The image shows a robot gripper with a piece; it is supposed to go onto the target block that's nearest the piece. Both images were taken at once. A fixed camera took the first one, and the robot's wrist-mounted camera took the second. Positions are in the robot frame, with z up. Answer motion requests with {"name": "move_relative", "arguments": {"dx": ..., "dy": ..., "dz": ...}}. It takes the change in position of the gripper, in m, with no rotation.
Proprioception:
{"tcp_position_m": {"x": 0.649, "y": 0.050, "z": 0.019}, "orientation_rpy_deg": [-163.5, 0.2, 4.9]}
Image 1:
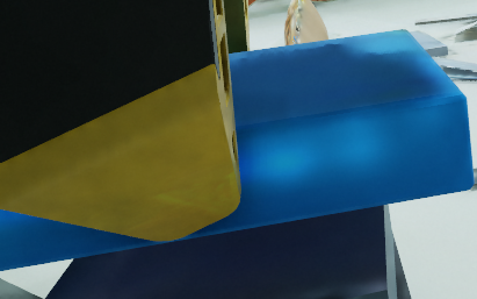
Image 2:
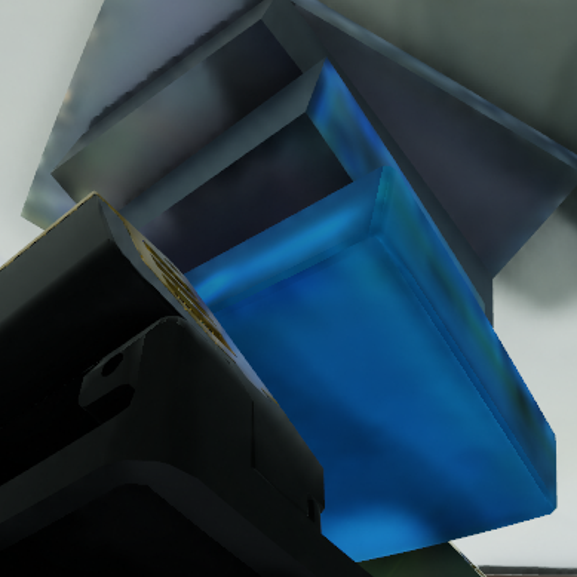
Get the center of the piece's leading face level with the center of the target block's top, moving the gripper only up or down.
{"name": "move_relative", "arguments": {"dx": 0.000, "dy": 0.000, "dz": -0.013}}
